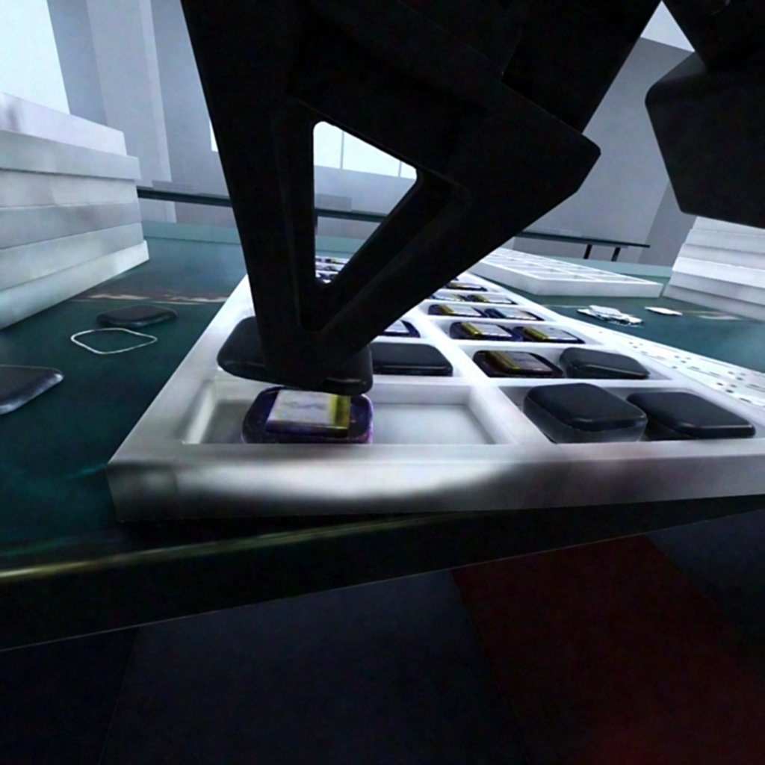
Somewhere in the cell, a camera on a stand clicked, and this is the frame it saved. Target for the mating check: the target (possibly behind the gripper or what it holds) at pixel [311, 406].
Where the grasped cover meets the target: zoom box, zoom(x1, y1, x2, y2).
zoom(150, 270, 400, 520)
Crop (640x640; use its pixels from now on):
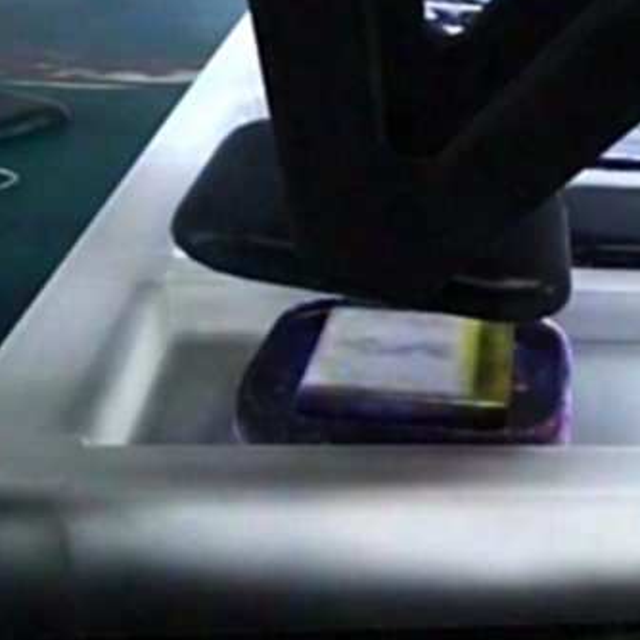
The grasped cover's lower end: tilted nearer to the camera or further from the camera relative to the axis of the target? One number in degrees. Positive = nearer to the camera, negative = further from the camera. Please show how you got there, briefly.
Lower end at (389,218)
10 mm back along its center line: (400,146)
If it were straight, that would be at (390,141)
The difference has a component of 3.1 px nearer to the camera
At about 2.56 px/mm, that's 3.1 / 2.56 = 1.2 mm
Its top leans asin(1.2 / 10) = 7° that way, so its lower end points further from the camera
Answer: -7
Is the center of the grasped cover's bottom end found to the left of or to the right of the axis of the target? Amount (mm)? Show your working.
Lower end at (389,218), target at (413,349)
Gap along the axis ≈ 26.1 mm
Pushed straight on, it lands at (386,395)
Its miss has a component of 26.6 px to the left
Scale that way ≈ 7.14 px/mm
Offset = 26.6 / 7.14 = 3.7 mm
Answer: left, 3.7 mm
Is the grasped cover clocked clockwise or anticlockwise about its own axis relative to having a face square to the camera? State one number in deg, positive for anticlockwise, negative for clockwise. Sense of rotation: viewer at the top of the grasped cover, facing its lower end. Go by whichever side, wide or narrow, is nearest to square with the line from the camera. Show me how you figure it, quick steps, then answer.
Across its lower end, its midline runs from (196,181) to (568,252)
Square to the camera, that would run from (194,185) to (568,249)
So it's rolled about 2° clockwise
Answer: -2
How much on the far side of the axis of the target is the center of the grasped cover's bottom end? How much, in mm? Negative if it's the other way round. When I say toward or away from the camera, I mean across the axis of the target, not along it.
-12.6
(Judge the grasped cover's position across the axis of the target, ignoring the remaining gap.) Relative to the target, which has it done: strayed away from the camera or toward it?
toward
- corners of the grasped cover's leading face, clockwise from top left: (237,120), (564,187), (575,338), (142,262)
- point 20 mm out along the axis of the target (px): (417,225)
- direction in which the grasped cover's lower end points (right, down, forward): [-0.25, 0.83, 0.50]
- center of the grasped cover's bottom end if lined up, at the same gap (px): (419,185)
